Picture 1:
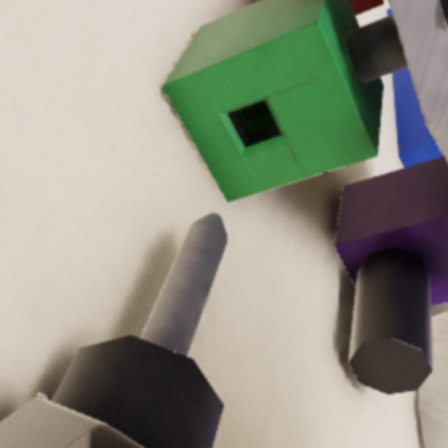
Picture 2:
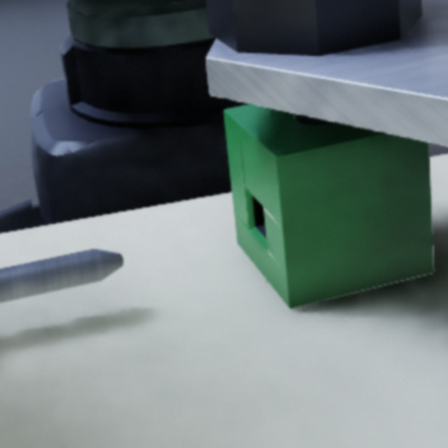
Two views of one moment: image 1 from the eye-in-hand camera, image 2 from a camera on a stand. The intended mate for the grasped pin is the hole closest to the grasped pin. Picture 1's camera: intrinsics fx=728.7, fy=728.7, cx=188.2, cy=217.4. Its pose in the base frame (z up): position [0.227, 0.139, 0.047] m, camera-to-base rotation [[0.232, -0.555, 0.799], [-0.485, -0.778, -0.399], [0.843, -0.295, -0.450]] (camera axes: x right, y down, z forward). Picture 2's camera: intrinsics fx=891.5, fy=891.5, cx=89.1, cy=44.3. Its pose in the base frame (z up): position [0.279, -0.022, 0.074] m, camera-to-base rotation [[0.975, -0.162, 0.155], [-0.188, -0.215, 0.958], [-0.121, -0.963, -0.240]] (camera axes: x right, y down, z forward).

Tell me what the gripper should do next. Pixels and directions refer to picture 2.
Move the grasped pin 1.5 mm up in the image. Then guide it straight in.
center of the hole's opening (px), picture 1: (253, 126)
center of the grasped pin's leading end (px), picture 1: (214, 218)
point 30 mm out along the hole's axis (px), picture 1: (206, 246)
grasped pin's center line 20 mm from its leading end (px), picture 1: (171, 326)
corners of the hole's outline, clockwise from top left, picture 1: (225, 116), (263, 100), (281, 136), (244, 150)
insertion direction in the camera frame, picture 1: [0.25, -0.56, 0.79]
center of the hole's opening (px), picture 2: (257, 218)
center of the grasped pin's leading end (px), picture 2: (122, 259)
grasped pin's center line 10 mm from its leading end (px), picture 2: (59, 273)
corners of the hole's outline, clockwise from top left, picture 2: (248, 193), (263, 208), (266, 245), (252, 228)
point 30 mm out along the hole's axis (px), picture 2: (72, 260)
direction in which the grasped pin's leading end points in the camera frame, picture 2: [0.97, -0.17, 0.14]
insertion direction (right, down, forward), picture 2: [0.97, -0.18, 0.15]
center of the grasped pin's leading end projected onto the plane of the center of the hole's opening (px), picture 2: (260, 228)
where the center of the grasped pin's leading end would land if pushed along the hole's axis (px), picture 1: (248, 133)
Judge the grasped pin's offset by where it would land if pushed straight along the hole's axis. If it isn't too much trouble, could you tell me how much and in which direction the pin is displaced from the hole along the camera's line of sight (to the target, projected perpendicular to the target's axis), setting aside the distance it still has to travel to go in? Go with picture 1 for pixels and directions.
1.5 mm away from the camera
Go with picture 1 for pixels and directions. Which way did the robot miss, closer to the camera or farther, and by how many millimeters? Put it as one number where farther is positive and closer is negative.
+1.5 mm
